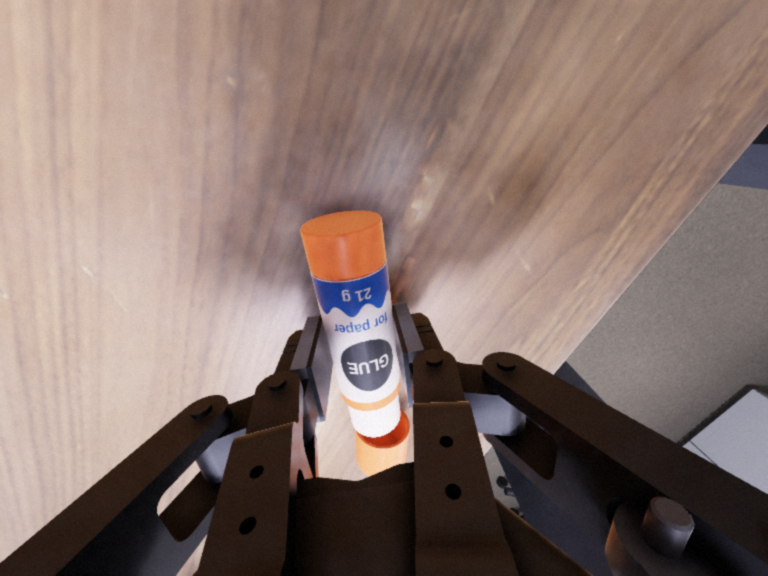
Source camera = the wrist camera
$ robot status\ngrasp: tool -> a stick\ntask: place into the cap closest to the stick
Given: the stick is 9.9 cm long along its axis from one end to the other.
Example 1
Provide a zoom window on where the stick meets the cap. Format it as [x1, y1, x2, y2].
[220, 210, 490, 480]
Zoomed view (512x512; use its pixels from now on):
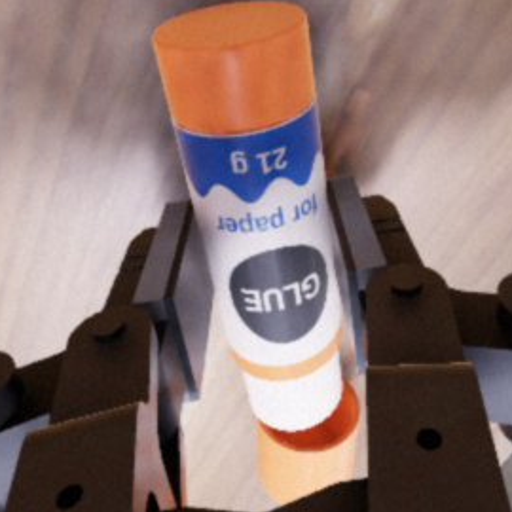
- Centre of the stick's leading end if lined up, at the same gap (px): (309, 387)
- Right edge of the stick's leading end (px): (342, 385)
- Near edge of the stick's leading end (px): (293, 431)
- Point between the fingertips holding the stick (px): (267, 241)
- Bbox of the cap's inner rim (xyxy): [262, 368, 354, 446]

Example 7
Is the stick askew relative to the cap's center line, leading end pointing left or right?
Right
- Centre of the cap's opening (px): (308, 405)
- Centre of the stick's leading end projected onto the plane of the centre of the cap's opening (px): (294, 405)
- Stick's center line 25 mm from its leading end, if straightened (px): (298, 315)
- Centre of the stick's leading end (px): (295, 388)
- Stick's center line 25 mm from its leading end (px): (283, 319)

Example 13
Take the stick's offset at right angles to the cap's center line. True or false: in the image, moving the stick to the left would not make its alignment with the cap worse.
False

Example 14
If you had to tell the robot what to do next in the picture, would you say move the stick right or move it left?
I'd say move it right.

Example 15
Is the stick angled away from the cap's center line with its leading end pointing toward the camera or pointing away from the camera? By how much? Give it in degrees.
Away, 3.0 degrees

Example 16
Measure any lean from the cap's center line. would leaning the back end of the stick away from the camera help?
yes
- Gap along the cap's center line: 6.6 mm
